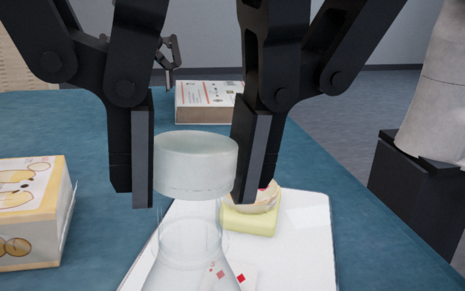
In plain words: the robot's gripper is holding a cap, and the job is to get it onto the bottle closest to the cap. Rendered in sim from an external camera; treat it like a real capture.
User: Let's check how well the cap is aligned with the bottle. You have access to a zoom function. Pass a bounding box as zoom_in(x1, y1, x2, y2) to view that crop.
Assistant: zoom_in(150, 120, 290, 260)
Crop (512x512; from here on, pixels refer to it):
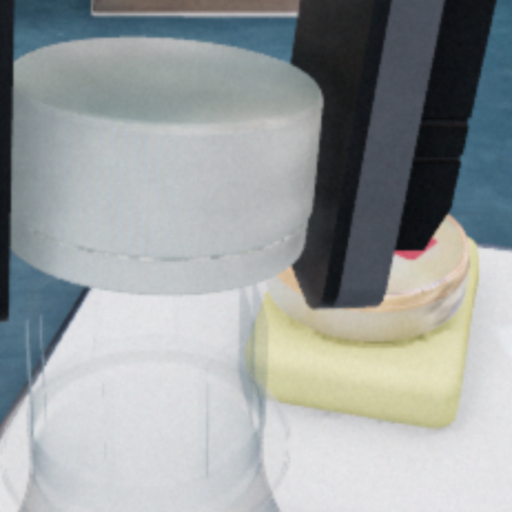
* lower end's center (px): [155, 230]
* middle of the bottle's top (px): [145, 305]
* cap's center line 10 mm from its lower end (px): [161, 138]
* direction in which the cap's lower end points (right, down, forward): [-0.09, 0.96, 0.28]
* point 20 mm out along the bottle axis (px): [142, 132]
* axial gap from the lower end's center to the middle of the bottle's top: 7.4 mm
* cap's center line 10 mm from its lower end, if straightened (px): [154, 144]
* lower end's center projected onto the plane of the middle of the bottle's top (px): [156, 291]
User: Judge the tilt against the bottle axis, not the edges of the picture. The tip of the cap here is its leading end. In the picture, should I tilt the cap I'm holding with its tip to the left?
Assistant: No
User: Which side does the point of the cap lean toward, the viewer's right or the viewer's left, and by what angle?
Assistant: The viewer's left, 4°
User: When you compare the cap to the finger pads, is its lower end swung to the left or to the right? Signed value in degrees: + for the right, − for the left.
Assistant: -1
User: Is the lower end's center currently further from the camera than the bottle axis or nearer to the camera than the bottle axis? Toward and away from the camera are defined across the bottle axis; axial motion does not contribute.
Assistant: further
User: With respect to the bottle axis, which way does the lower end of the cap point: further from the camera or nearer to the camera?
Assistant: nearer
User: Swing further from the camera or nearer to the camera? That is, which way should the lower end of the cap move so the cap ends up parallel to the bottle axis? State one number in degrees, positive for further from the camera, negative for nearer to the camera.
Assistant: 9
